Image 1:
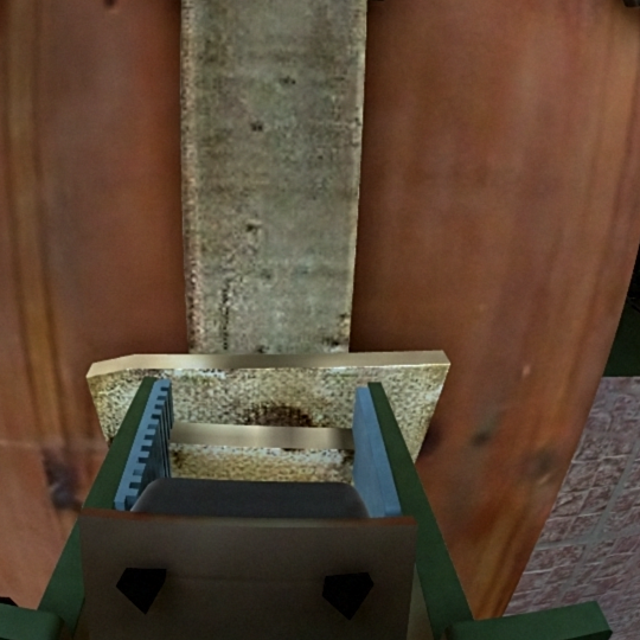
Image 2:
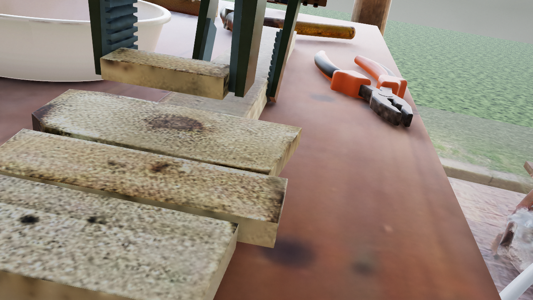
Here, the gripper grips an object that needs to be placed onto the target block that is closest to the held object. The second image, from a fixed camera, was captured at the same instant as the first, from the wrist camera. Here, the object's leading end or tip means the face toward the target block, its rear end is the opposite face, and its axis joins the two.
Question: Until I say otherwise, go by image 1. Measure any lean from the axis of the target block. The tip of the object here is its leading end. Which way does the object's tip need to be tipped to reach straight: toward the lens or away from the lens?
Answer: Away from the lens, by 5°.
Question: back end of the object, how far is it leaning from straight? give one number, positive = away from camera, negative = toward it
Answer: +5°
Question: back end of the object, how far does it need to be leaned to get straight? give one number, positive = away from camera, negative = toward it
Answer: -5°
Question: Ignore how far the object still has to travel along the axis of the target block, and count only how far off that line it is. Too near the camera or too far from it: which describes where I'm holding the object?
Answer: Too near the camera.
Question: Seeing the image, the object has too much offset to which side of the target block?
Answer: The left
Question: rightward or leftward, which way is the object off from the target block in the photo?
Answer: leftward
